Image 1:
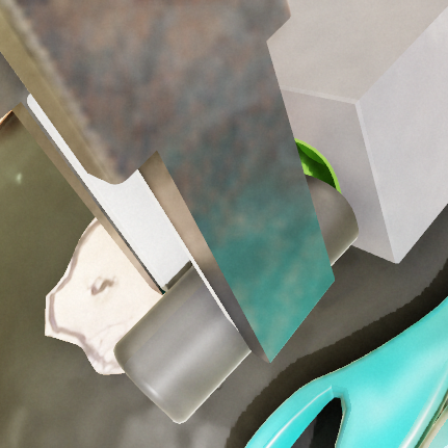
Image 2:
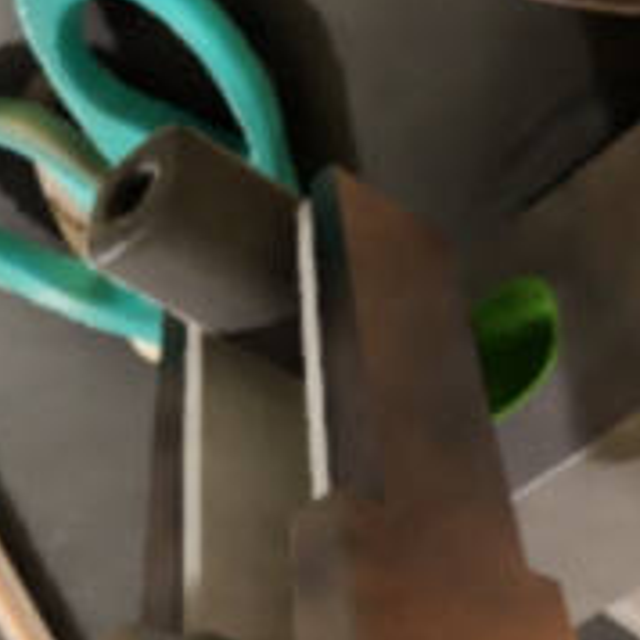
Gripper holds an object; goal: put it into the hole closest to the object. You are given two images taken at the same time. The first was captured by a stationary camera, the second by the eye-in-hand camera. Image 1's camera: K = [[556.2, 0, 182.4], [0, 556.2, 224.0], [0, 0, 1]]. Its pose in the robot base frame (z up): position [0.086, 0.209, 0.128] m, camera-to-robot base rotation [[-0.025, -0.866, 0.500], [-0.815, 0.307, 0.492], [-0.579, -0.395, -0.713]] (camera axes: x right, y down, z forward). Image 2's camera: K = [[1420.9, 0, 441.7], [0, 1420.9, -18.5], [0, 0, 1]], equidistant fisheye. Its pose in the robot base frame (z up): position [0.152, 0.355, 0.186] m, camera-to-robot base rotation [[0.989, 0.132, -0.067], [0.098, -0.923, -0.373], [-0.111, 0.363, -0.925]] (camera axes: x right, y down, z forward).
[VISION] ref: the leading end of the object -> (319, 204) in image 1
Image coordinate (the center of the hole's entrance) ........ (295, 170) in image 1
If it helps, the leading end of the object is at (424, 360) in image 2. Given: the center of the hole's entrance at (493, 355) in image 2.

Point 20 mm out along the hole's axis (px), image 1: (232, 237)
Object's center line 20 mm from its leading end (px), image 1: (253, 273)
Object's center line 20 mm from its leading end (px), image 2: (314, 297)
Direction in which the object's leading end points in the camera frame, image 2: [0.67, 0.54, 0.51]
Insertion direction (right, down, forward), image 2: [0.68, 0.55, 0.48]
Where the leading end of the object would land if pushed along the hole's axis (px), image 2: (443, 372)
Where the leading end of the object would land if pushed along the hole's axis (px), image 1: (331, 191)
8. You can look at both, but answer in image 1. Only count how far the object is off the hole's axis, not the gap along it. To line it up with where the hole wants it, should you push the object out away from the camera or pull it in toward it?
Push out
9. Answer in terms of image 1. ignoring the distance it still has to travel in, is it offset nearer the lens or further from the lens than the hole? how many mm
nearer the lens, 3.4 mm
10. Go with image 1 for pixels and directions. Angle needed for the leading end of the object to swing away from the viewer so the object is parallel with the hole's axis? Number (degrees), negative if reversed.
-1.1
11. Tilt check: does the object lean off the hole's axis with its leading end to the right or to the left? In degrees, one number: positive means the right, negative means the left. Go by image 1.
1.4
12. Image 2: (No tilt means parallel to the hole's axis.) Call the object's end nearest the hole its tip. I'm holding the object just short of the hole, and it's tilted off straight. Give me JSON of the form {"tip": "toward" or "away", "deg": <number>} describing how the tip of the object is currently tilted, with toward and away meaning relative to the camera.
{"tip": "away", "deg": 1.6}
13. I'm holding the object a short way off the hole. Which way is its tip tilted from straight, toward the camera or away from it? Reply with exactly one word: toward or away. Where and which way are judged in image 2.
away
